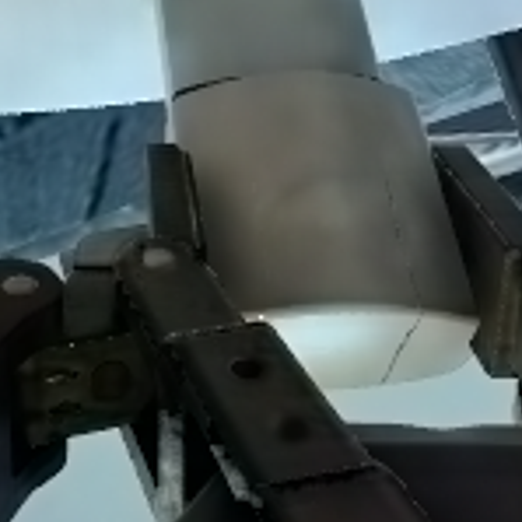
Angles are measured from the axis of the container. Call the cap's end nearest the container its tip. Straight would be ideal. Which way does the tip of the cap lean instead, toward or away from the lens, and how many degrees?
Away from the lens, 12°

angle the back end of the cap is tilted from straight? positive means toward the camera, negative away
+12°

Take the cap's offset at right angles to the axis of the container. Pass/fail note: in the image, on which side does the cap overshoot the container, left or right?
Right
